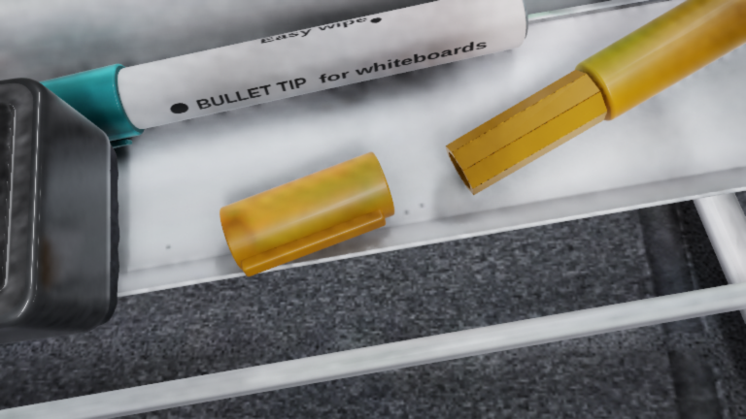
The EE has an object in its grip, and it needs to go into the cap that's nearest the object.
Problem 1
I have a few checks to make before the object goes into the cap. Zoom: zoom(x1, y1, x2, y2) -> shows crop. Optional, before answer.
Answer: zoom(300, 40, 650, 390)
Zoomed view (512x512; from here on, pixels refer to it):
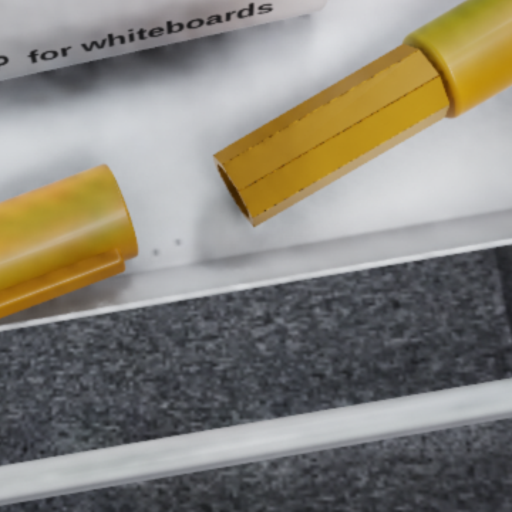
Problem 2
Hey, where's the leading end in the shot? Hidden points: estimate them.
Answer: (233, 191)
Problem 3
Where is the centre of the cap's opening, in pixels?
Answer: (121, 209)
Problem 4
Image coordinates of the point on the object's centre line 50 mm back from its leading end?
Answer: (503, 34)
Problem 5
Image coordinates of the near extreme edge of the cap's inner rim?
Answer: (126, 207)
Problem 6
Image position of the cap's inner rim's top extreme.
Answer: (106, 166)
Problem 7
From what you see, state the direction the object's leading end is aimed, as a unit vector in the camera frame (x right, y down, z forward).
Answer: [-0.86, 0.50, 0.06]
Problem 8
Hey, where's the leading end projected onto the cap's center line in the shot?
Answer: (225, 173)
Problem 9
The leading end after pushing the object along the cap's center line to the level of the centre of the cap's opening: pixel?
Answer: (129, 228)
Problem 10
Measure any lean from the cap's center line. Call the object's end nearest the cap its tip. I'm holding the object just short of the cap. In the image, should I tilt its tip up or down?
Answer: Up
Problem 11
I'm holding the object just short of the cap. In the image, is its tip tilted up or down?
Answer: Down
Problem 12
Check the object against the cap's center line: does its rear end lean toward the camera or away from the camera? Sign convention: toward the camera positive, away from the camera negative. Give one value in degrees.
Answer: 8
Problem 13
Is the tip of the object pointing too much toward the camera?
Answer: No
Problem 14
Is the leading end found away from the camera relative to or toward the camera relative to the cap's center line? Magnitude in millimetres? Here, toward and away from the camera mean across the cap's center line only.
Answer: toward, 0.8 mm
